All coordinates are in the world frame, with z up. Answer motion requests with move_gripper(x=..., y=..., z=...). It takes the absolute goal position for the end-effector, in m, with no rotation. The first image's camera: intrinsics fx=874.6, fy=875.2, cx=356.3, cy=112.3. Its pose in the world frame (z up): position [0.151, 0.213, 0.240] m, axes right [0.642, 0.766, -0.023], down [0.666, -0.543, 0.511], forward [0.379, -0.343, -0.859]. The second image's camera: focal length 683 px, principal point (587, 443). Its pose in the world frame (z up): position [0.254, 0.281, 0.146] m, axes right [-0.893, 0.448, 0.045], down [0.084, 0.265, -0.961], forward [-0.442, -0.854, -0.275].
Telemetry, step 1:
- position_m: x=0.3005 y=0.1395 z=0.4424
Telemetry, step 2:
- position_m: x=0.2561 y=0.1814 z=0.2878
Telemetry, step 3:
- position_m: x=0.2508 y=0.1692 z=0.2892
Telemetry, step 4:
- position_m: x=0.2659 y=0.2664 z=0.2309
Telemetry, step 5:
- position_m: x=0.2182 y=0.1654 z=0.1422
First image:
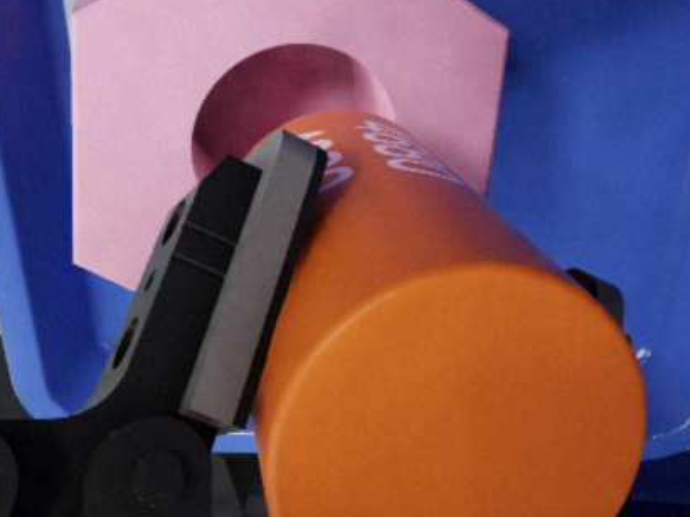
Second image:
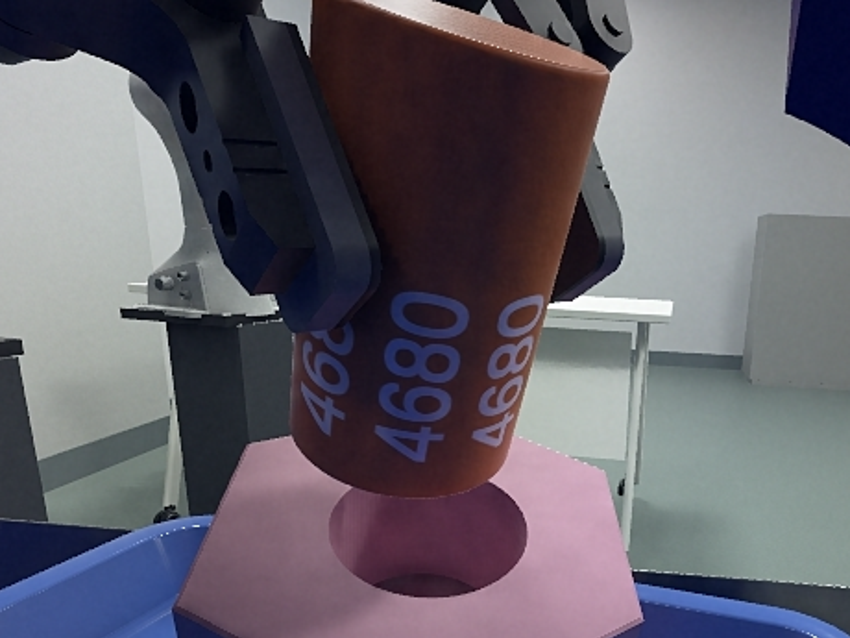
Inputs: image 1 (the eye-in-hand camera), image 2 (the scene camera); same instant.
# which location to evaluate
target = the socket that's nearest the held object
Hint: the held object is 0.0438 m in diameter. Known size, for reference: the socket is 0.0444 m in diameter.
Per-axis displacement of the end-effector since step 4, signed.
x=-0.0477 y=-0.1010 z=-0.0887
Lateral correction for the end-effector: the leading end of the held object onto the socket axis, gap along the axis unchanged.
move_gripper(x=0.2112, y=0.1675, z=0.1414)
